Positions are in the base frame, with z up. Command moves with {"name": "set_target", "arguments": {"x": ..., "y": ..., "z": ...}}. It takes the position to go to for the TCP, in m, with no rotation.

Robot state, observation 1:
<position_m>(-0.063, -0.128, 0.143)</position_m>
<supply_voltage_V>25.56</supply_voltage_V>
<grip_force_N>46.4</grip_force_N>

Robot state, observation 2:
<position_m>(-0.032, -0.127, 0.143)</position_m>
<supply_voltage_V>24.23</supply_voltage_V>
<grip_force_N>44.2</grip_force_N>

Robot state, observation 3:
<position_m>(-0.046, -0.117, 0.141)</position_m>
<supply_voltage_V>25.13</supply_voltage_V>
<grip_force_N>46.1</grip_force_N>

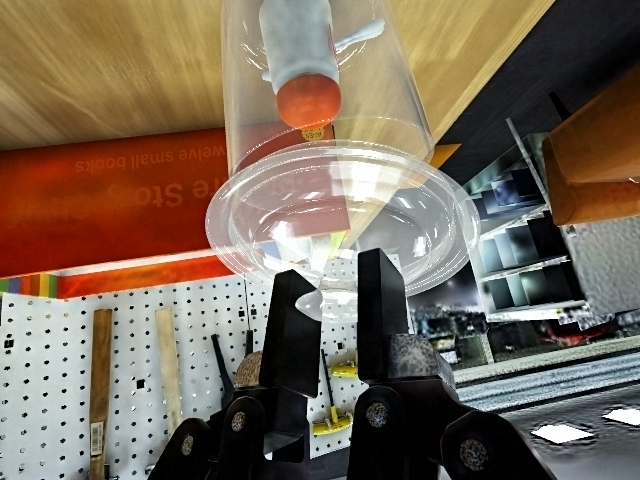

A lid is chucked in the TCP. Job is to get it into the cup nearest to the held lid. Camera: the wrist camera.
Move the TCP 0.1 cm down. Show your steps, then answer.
Now at (-0.046, -0.117, 0.141)
Move by (0.000, 0.000, -0.001)
x: -0.046 + 0.000 = -0.046
y: -0.117 + 0.000 = -0.117
z: 0.141 - 0.001 = 0.140
Answer: {"name": "set_target", "arguments": {"x": -0.046, "y": -0.117, "z": 0.140}}
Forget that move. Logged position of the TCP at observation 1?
(-0.063, -0.128, 0.143)
